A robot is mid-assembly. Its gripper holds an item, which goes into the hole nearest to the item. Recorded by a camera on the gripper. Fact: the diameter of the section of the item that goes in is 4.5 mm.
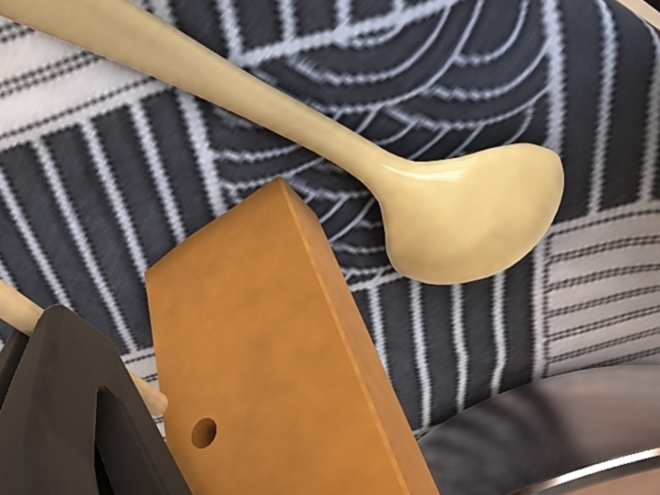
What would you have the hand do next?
Swing the item's tail end 5° to the far side, pivoting on its leading end. Move the item 1.9 mm to the near side. Then push it straight in.
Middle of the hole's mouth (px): (203,433)
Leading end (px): (159,406)
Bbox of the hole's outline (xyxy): [191, 417, 216, 448]
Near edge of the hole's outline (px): (213,439)
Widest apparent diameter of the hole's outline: 33 px
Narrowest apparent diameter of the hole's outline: 23 px
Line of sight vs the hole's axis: 44°
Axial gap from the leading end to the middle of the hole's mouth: 11.0 mm
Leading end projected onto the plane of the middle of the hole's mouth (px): (196,430)
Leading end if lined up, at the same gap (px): (166,408)
